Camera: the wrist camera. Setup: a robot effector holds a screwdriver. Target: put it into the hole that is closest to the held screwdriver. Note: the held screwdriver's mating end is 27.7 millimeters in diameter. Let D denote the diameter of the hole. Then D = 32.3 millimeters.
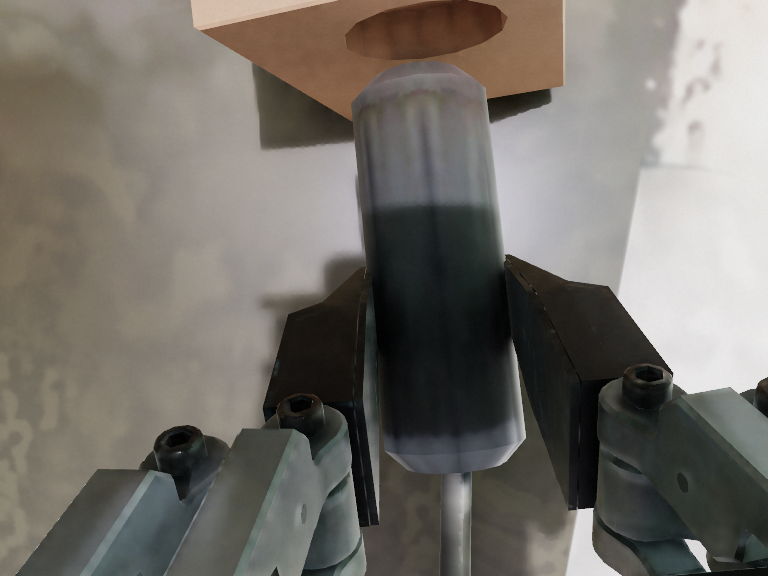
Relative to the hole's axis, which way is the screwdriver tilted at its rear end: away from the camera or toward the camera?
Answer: Toward
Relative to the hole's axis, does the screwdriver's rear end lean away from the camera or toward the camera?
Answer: Toward
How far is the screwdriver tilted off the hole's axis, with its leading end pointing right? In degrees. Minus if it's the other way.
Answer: 1
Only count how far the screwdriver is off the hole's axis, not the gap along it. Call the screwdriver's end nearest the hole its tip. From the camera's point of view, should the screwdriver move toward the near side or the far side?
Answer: Toward the near side.
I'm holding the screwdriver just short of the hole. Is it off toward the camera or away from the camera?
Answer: It's off away from the camera.
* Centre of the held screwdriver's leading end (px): (416, 80)
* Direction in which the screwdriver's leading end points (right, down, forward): [-0.08, -0.99, 0.08]
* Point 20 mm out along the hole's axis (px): (435, 135)
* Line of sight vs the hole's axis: 72°
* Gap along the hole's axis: 7.5 mm
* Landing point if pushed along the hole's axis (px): (413, 43)
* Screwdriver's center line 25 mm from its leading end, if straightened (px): (429, 202)
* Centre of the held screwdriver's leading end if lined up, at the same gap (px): (428, 71)
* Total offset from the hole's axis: 5.7 mm
